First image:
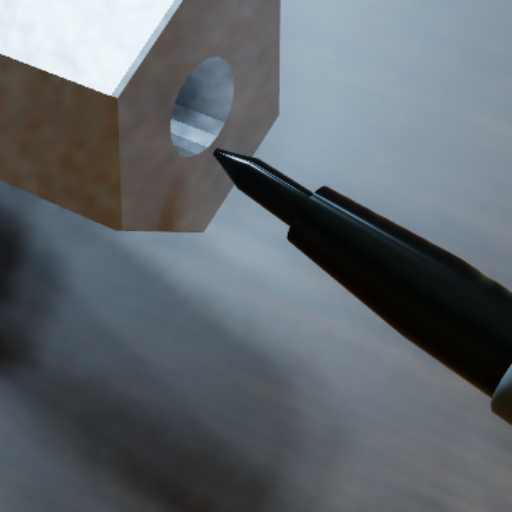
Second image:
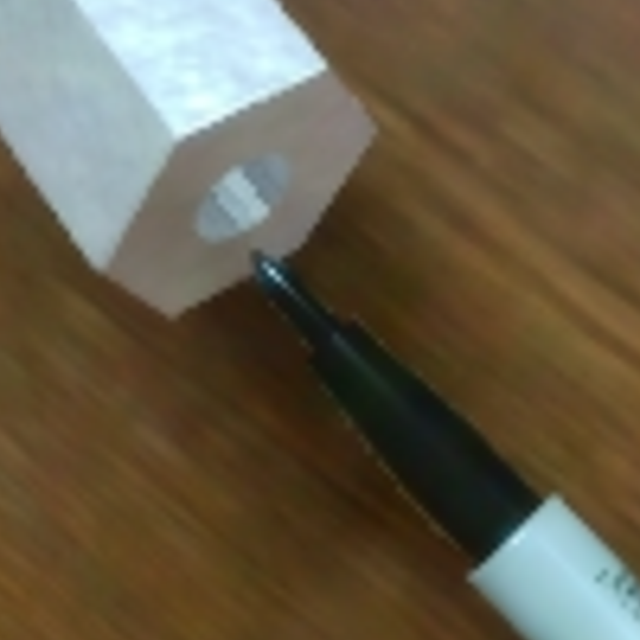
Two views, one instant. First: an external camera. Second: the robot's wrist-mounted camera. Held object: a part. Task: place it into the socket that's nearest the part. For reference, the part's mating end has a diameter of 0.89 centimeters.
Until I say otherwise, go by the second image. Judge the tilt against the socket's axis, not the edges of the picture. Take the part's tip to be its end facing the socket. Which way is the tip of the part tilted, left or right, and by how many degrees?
Left, 3 degrees
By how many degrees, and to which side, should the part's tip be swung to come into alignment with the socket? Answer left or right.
3 degrees, right
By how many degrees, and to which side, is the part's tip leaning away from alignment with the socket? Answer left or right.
3 degrees, left
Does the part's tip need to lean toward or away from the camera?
It needs to lean away from the camera.
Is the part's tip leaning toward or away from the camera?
It's leaning toward the camera.
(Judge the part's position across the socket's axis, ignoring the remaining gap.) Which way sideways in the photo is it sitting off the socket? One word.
left
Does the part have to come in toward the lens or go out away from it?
in
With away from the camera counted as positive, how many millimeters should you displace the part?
-3 mm
